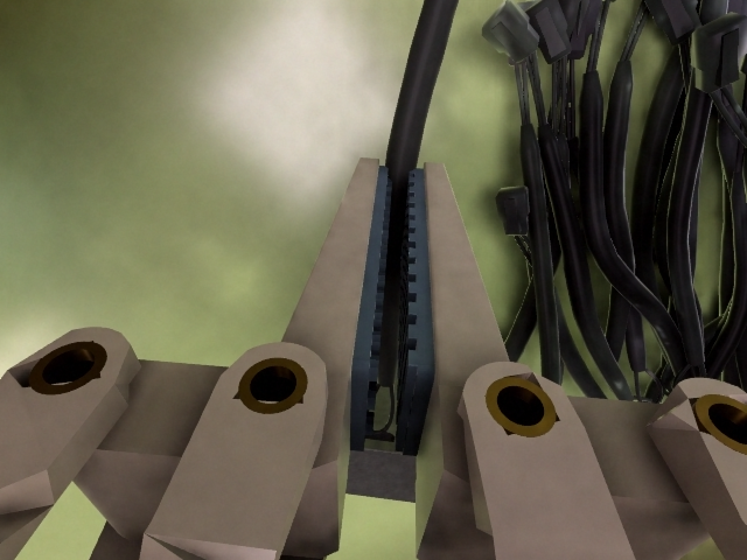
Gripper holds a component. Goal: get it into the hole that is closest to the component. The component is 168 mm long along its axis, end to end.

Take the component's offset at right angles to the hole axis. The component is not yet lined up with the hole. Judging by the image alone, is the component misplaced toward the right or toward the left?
Toward the left
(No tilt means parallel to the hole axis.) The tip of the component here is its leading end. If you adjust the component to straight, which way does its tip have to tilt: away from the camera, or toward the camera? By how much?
Toward the camera, 3 degrees
